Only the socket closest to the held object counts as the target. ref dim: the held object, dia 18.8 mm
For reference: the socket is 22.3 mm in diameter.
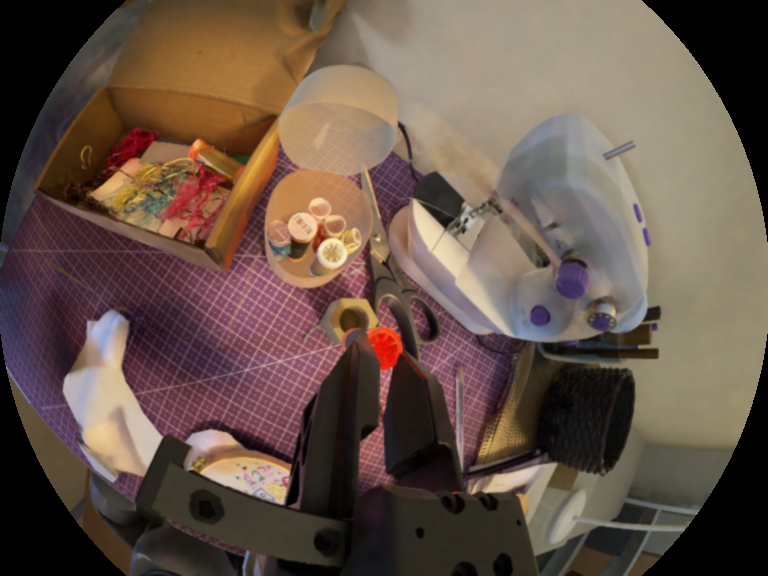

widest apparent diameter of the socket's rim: 31 px
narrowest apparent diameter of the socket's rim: 30 px
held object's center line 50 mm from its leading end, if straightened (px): (389, 347)
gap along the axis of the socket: 22 mm
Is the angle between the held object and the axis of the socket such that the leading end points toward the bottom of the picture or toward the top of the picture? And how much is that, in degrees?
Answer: up, 0.3°
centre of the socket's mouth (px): (354, 321)
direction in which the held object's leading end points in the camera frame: [-0.30, 0.15, 0.94]
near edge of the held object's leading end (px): (341, 342)
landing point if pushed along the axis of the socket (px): (346, 341)
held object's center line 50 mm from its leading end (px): (379, 347)
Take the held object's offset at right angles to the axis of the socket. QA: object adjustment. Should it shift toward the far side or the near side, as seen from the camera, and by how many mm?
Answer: Far side, 6 mm
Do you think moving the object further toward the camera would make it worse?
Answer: Yes
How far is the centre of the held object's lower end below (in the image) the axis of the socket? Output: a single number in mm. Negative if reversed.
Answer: 15
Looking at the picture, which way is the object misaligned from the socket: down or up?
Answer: Down
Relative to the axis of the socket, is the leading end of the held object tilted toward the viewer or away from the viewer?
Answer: away
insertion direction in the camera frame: [-0.40, 0.15, 0.90]
